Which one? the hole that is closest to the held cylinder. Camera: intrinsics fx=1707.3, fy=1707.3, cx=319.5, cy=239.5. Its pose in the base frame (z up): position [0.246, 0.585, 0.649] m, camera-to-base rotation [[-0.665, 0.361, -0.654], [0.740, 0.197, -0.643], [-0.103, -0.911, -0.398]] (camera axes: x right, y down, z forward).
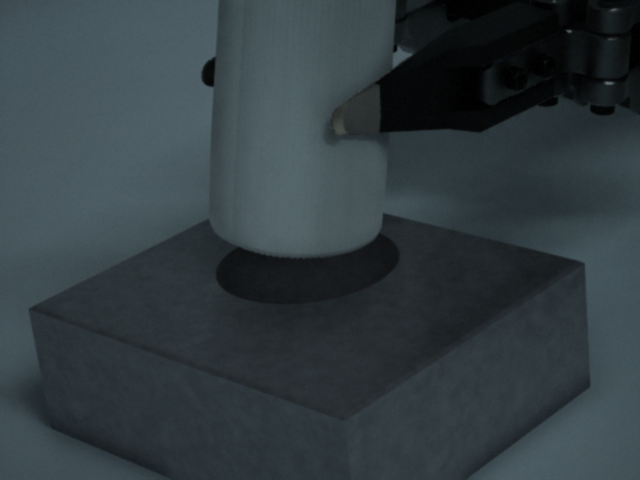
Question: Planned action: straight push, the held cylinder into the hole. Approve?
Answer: No. Tilt the held cylinder's top 9 deg to the left, pivoting on its bottom. Shift the held cylinder 0.17 cm to the right and 0.14 cm nearer to the camera. Then push it straight in.

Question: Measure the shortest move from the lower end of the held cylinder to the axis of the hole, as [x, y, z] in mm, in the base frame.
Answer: [-0.2, 2.2, 0.0]

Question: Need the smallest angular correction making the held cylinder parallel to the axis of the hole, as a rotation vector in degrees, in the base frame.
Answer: [7, 6, 0]

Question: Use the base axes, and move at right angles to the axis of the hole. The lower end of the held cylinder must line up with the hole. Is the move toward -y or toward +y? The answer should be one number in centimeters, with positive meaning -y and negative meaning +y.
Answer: -0.22

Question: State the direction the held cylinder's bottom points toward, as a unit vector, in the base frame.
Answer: [0.11, -0.12, -0.99]
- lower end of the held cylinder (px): x=295, y=228
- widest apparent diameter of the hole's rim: 185 px
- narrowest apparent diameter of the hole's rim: 76 px
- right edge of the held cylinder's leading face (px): x=380, y=230
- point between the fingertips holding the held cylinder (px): x=268, y=98
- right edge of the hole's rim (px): x=400, y=251
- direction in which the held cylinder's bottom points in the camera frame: [-0.06, 0.92, 0.40]
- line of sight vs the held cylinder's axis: 67 deg
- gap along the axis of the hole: 0.80 cm
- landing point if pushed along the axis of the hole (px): x=299, y=261
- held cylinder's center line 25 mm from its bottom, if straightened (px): x=282, y=121
